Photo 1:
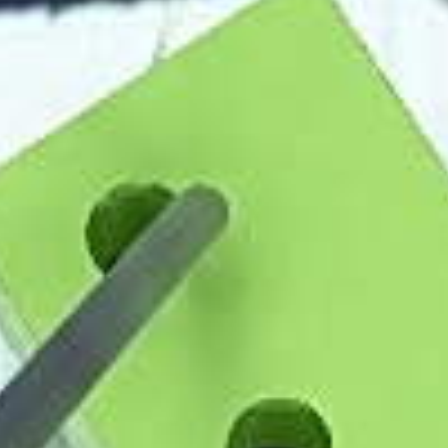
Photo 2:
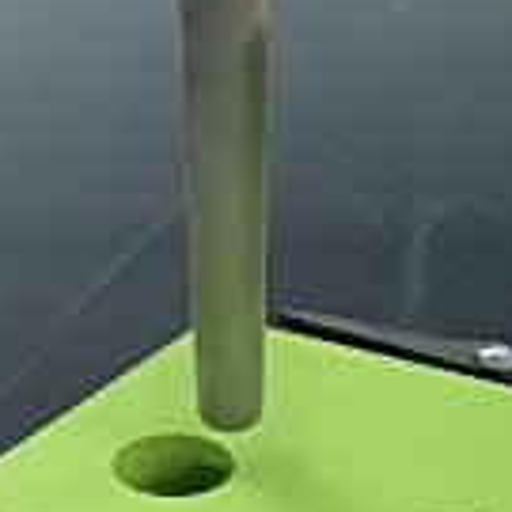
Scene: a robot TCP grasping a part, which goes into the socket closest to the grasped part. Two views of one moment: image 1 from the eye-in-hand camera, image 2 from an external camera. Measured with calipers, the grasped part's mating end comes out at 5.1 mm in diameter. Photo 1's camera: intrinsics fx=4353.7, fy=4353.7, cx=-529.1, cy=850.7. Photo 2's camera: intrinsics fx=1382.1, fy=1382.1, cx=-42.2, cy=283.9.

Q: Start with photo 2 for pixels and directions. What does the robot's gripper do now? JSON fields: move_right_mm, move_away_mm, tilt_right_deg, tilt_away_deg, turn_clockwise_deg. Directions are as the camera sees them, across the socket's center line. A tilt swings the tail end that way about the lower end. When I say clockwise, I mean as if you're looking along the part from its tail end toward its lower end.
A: {"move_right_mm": -4.3, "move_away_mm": -3.1, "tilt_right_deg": 0, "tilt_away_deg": 24, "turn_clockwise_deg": 0}
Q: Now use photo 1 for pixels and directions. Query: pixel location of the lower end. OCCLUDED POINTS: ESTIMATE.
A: (200, 213)
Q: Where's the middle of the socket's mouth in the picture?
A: (139, 234)
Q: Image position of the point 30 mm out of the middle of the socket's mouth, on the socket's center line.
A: (134, 165)
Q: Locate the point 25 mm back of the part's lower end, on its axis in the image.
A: (148, 275)
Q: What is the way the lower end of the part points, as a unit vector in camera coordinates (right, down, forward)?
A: [0.32, -0.33, 0.89]
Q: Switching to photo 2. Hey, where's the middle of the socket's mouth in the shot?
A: (173, 464)
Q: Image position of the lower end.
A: (229, 407)
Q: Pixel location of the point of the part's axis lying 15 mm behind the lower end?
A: (229, 270)
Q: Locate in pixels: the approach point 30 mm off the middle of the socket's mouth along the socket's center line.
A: (157, 70)
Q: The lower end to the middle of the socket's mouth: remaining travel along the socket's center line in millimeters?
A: 3.0 mm
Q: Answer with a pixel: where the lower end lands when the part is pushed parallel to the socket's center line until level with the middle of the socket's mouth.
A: (230, 442)
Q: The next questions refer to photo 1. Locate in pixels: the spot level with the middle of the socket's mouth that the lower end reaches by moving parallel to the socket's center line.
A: (200, 220)
